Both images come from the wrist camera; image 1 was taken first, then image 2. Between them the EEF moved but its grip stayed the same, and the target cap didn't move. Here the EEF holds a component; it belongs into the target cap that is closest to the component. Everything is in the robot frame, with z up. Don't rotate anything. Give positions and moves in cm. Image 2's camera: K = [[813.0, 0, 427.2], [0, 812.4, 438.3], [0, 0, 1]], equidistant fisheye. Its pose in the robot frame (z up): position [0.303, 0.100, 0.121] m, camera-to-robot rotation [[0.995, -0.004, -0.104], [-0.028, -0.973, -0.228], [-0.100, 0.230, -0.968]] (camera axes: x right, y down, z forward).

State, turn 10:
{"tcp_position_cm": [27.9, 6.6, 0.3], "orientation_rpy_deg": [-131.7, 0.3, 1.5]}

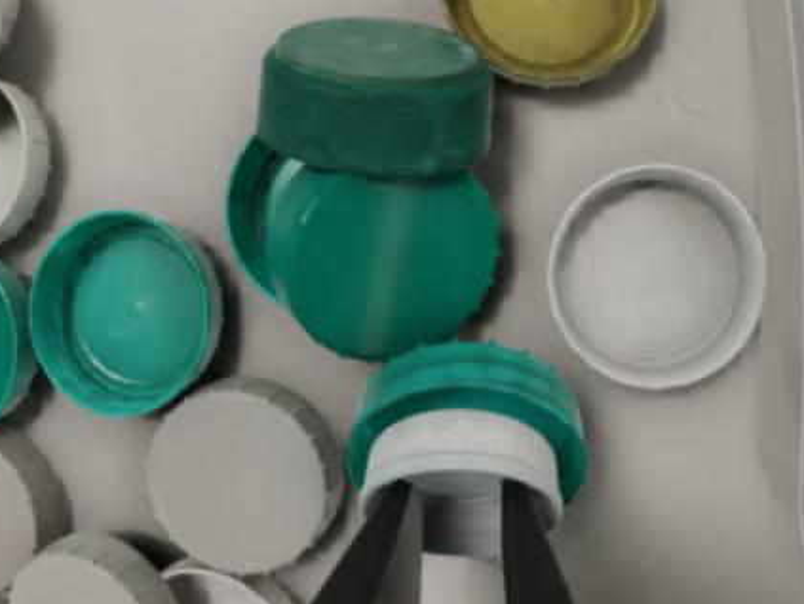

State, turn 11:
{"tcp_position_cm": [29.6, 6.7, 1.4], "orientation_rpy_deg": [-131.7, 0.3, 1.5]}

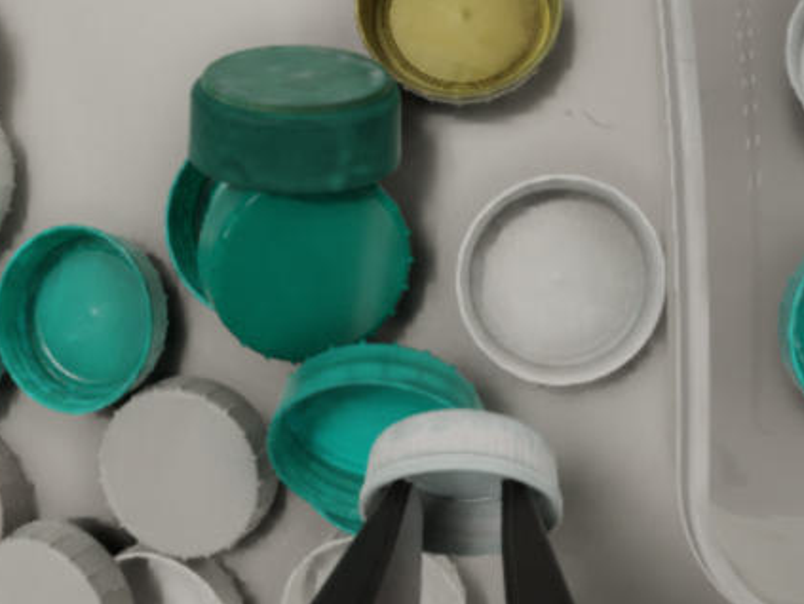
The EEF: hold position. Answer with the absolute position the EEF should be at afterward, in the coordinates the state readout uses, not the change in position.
[29.6, 6.7, 1.4]
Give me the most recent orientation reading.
[-131.7, 0.3, 1.5]
